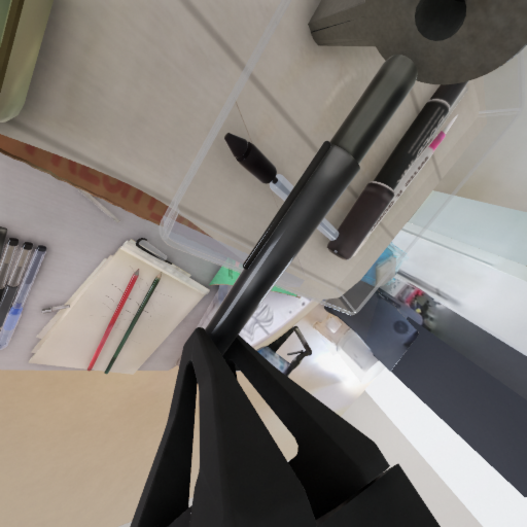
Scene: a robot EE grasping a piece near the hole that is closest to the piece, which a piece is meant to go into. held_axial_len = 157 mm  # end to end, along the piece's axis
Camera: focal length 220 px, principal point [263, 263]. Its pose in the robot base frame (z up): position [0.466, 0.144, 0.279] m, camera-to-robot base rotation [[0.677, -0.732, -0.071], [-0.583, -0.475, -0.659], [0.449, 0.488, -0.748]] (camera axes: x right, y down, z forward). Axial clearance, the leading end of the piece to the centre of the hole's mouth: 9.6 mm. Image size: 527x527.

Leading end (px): [403, 66]
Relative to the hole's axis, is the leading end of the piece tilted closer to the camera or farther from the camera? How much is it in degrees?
Closer, 5°
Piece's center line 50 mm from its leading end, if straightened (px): [313, 199]
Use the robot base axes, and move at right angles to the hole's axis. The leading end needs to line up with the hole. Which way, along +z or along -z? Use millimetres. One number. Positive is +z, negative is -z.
5
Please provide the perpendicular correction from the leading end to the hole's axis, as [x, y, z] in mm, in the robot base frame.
[-0.9, 4.6, 5.5]
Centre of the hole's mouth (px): [438, 15]
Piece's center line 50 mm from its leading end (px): [311, 200]
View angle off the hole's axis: 48°
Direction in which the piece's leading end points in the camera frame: [0.54, -0.79, -0.29]
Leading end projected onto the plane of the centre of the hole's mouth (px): [423, 37]
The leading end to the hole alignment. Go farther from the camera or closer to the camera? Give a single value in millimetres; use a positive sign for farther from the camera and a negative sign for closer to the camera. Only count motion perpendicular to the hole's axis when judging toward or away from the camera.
-7
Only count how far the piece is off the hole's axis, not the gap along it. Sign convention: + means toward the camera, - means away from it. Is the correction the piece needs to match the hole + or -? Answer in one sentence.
The correction is +.
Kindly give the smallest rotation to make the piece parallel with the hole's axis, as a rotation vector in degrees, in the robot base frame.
[-1, 4, -3]
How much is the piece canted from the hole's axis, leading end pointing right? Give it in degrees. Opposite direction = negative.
0
